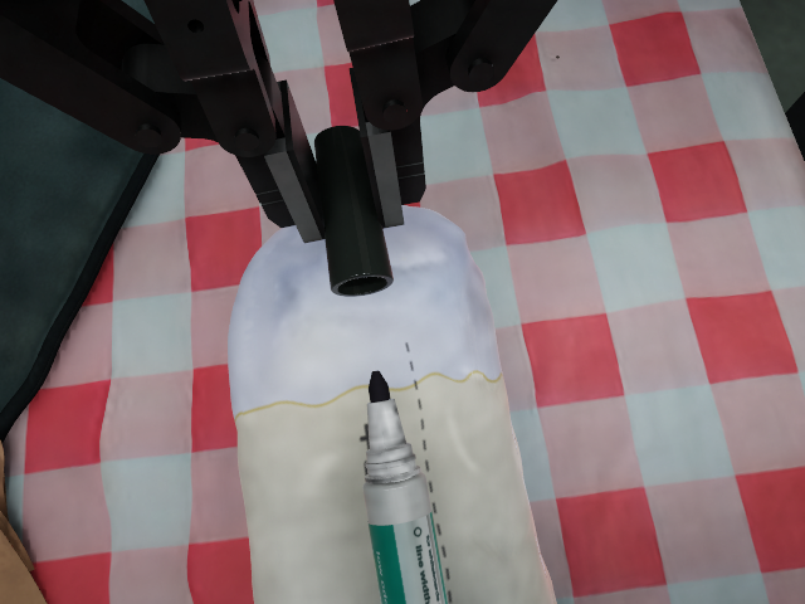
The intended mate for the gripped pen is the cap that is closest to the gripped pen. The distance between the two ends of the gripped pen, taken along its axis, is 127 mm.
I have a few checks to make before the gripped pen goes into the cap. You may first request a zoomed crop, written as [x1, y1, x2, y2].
[180, 200, 500, 520]
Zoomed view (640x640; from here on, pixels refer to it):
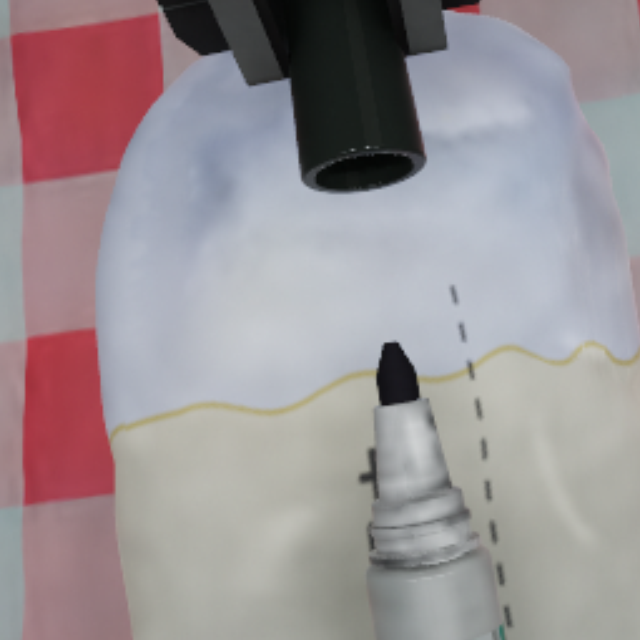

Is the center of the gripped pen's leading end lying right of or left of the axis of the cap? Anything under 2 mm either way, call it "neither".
neither

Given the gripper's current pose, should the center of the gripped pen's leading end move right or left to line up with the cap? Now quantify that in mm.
0 mm

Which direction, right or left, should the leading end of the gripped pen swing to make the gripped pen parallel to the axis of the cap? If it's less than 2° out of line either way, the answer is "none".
none

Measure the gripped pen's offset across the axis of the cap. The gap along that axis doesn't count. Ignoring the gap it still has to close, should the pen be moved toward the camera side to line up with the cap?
Yes

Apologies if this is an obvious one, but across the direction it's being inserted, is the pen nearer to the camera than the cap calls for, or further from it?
further

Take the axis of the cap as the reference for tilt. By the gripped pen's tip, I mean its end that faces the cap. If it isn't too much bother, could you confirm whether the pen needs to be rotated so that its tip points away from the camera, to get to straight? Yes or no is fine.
Yes

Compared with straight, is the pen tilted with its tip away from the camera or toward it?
It's tilted with its tip toward the camera.

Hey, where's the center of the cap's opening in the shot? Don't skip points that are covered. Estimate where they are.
[364, 172]

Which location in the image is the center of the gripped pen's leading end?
[390, 342]

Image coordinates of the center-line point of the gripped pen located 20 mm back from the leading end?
[417, 503]

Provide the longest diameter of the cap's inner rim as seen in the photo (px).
99

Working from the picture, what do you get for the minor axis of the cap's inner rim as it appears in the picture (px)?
32

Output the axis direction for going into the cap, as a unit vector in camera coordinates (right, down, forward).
[-0.17, -0.94, 0.29]

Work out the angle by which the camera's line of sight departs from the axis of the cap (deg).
71

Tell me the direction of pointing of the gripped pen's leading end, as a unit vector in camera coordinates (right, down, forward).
[-0.17, -0.98, 0.09]

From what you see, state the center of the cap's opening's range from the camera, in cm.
16.3 cm

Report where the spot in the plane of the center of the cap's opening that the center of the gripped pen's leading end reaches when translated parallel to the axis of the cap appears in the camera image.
[363, 176]

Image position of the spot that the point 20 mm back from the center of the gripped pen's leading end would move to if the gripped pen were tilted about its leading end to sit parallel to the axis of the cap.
[417, 504]
